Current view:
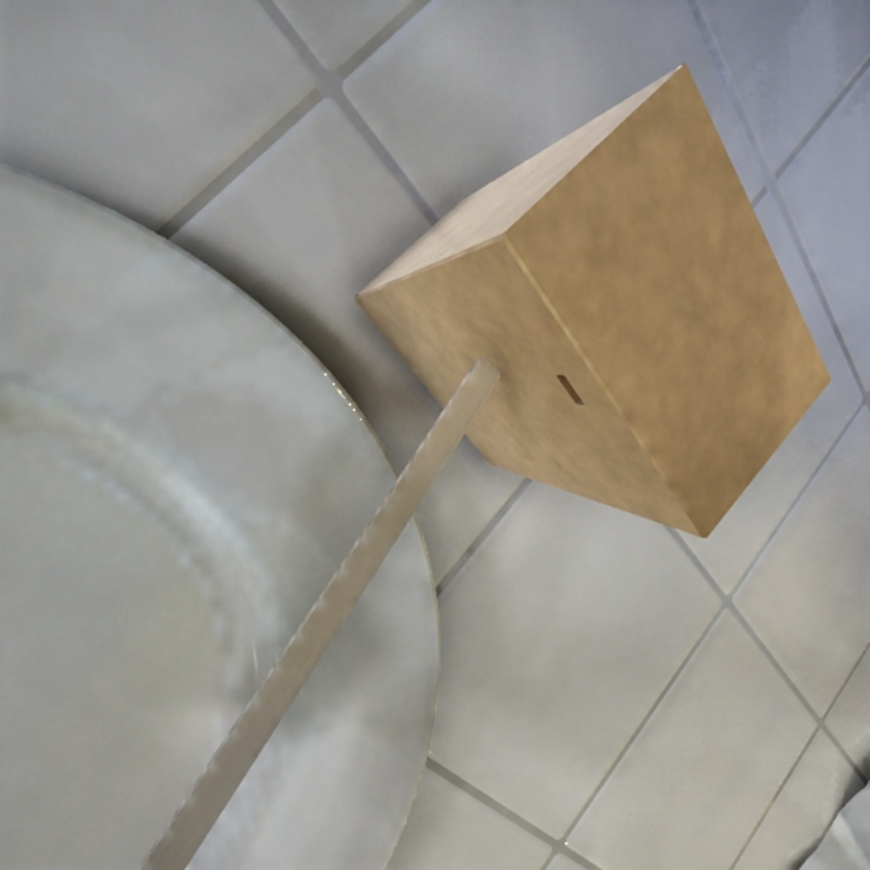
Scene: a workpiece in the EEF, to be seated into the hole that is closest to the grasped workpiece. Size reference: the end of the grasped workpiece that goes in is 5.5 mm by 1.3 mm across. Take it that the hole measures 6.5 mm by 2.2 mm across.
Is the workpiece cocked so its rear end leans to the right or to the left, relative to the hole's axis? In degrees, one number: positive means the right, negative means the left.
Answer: 11
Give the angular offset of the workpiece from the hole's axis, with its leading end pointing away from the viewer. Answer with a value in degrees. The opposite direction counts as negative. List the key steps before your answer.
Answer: If it were straight, the workpiece would be seen about 69° from end-on
It's seen about 63° from end-on
Its rear end leans 69 - 63 = 6° toward the viewer, so its leading end points away from the viewer
Answer: 6
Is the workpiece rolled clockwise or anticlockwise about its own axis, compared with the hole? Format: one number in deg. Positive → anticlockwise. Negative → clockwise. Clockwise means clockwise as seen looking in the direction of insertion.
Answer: 1
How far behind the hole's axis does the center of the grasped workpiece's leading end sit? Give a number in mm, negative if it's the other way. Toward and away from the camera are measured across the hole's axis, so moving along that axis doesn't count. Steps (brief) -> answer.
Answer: Leading end at (490,365), hole at (570,390)
Gap along the axis ≈ 3.2 mm
Pushed straight in, it lands at (502,353)
Its miss has a component of 20.0 px away from the viewer
Scale that way ≈ 2.52 px/mm
Offset = 20.0 / 2.52 = 7.9 mm
Answer: 7.9
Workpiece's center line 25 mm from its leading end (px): (412,484)
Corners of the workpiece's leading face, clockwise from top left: (478,356), (482,355), (502,375), (498,376)
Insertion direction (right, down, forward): [0.69, -0.70, 0.21]
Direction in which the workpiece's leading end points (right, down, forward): [0.53, -0.79, 0.31]
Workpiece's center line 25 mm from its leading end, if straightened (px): (388,468)
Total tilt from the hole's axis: 12°
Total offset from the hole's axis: 14.6 mm
